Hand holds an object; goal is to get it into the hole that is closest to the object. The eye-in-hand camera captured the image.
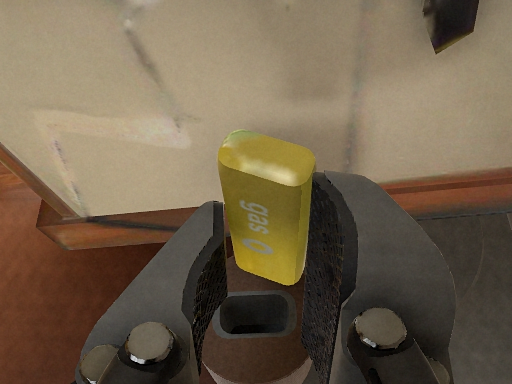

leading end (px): x=270, y=264
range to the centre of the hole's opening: 16.9 cm
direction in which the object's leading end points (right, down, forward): [0.04, 0.50, 0.87]
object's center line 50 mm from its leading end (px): x=267, y=182
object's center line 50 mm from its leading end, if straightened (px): x=266, y=182
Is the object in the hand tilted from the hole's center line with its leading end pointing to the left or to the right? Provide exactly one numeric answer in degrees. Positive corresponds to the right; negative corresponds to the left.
0
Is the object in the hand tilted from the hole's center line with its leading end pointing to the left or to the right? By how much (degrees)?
0°
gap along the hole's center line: 13.6 mm
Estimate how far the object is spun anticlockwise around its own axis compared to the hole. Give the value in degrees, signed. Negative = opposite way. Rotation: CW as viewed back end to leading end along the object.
-23
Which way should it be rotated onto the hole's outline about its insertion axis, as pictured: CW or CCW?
CCW
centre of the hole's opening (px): x=254, y=313
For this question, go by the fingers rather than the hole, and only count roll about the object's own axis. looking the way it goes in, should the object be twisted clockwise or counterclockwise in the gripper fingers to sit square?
counterclockwise
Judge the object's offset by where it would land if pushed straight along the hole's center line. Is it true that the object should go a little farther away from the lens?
No
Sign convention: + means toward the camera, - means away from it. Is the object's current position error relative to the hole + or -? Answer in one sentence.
The error is -.
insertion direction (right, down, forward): [0.04, 0.50, 0.87]
